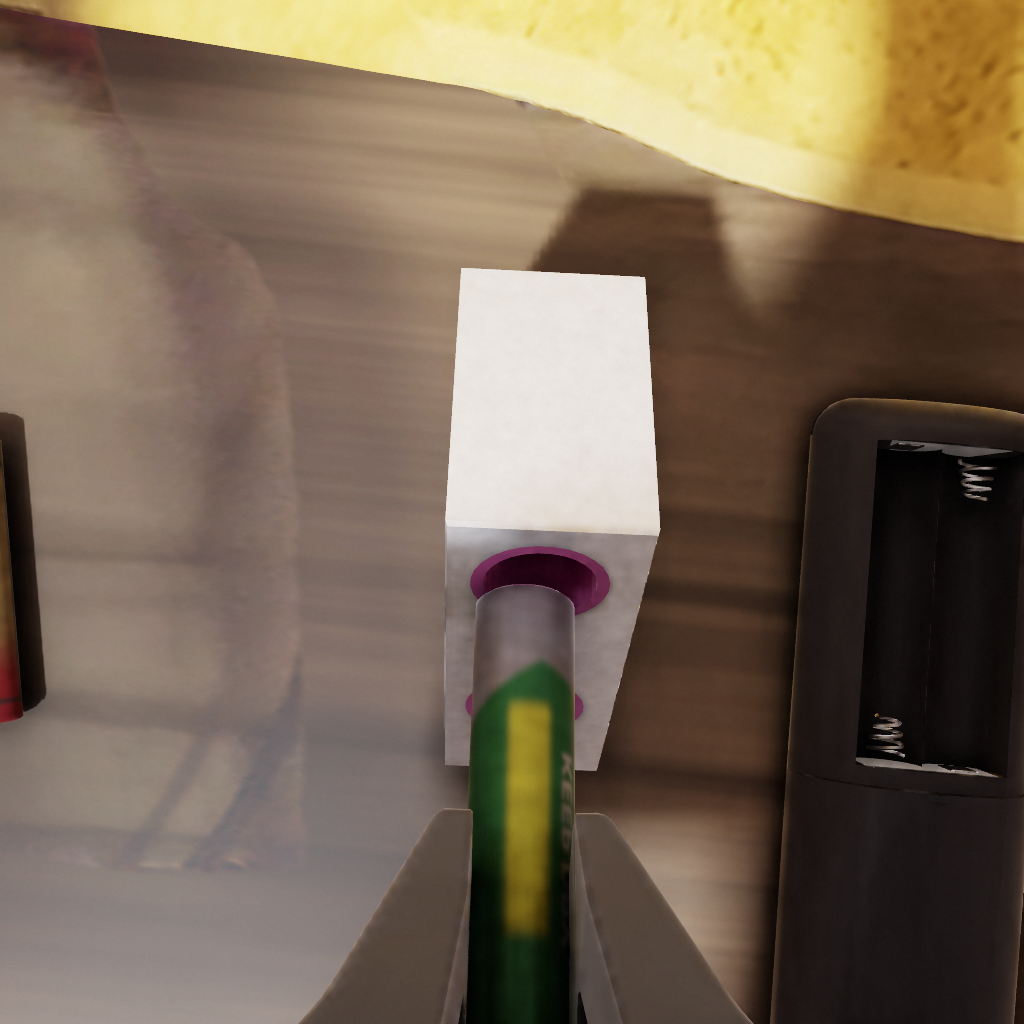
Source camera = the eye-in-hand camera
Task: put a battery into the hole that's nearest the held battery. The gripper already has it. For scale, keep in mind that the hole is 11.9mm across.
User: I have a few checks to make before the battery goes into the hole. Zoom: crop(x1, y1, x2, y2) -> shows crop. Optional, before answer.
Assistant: crop(290, 500, 800, 1010)
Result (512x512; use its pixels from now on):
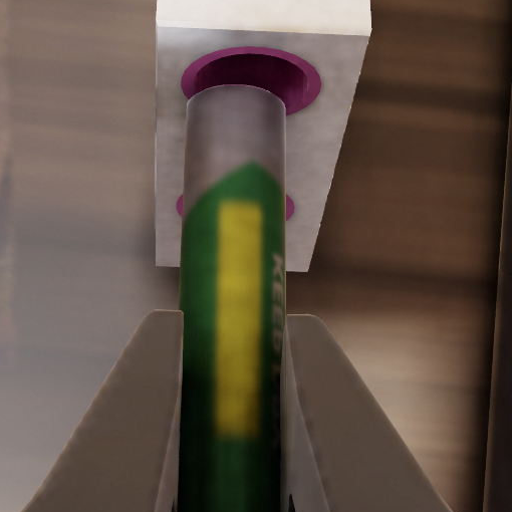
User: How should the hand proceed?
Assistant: Tilt the battery's tail end 5.2° closer to the camera, pivoting on its leading end. Move the battery 2 mm right and 2 mm closer to the camera. Then slide it straight in.
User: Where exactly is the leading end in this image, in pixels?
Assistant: (236, 103)
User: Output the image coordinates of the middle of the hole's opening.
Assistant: (251, 85)
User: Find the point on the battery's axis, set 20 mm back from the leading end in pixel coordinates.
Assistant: (232, 291)
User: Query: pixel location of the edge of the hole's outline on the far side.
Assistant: (250, 114)
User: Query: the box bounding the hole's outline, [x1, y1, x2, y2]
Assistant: [193, 53, 309, 114]
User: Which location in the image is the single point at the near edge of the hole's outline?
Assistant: (251, 53)
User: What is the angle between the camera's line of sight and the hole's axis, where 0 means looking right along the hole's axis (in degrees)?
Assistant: 58.2
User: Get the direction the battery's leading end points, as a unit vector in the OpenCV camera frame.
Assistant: [0.02, -0.87, 0.50]
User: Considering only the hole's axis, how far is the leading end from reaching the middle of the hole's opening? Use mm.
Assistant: 1 mm
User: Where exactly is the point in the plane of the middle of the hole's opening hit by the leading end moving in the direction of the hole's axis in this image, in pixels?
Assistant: (236, 96)
